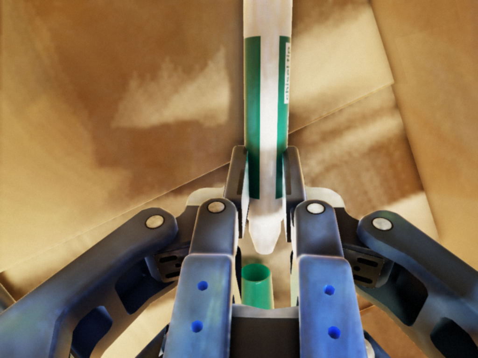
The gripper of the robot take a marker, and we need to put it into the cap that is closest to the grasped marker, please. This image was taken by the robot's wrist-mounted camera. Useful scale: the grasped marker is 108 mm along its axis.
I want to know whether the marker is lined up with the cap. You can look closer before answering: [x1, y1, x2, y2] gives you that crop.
[180, 130, 380, 330]
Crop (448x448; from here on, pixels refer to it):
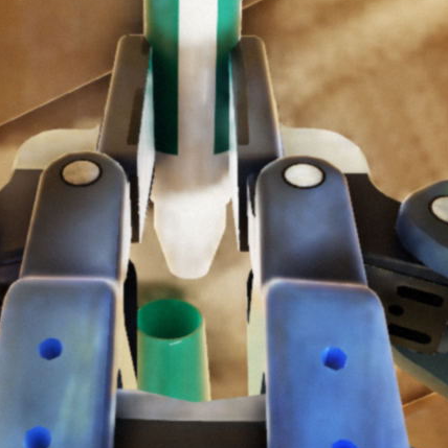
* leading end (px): (188, 268)
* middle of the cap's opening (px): (168, 318)
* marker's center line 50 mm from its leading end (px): (191, 30)
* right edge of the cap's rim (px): (200, 318)
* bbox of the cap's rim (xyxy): [136, 299, 200, 339]
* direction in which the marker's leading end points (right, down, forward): [0.01, 0.96, 0.29]
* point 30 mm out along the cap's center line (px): (165, 199)
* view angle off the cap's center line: 53.8°
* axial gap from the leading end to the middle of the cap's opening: 18.1 mm
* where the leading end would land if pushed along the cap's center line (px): (189, 341)

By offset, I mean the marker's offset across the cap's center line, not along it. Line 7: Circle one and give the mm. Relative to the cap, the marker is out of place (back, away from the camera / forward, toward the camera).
Forward, toward the camera, 7.9 mm

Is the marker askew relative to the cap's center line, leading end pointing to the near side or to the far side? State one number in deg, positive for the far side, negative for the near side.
-2.3

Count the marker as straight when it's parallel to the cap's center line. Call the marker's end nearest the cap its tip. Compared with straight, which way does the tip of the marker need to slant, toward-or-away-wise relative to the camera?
Away from the camera

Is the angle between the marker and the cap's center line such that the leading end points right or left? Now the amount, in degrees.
left, 1.2°

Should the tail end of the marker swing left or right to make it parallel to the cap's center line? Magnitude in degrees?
left, 1.2°
